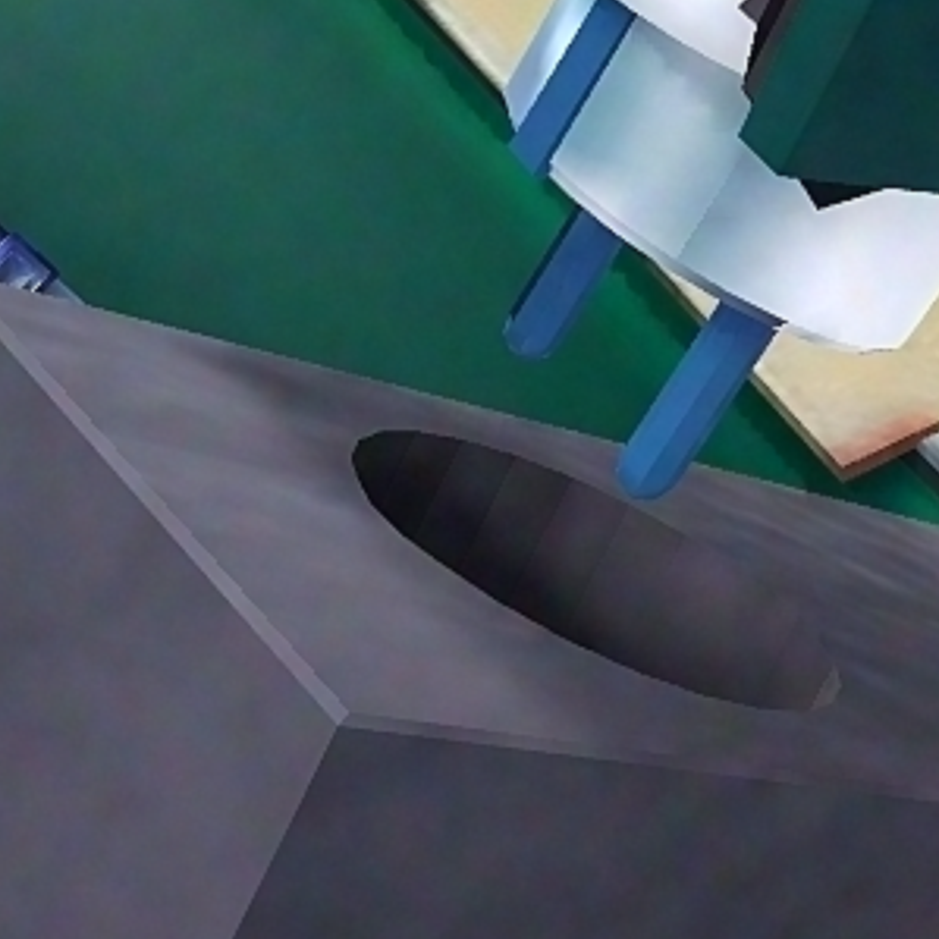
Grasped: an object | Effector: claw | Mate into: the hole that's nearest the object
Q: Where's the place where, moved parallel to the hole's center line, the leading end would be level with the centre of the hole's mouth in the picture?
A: (541, 485)

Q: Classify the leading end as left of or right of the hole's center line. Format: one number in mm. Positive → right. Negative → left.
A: -6.7

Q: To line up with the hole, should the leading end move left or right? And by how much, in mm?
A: right, 6.7 mm

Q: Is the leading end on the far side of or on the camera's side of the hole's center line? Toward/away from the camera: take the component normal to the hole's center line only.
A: far side

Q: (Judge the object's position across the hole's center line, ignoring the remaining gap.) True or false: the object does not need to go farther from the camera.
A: True

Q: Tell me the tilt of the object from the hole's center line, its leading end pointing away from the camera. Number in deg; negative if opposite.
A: 6

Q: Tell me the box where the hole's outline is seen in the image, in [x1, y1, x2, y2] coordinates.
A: [351, 431, 841, 711]

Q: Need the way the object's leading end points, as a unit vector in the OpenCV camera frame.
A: [-0.53, 0.79, 0.31]

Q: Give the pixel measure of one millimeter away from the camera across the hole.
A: 3.7

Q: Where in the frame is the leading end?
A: (574, 420)

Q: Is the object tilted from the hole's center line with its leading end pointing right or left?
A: left

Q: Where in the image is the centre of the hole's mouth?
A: (600, 564)

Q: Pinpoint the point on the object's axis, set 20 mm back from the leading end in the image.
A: (708, 210)

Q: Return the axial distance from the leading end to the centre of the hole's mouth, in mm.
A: 5.9 mm

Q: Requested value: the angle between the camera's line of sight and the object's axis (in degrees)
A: 70°

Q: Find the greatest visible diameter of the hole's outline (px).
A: 542 px

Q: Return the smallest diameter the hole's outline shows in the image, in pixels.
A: 150 px
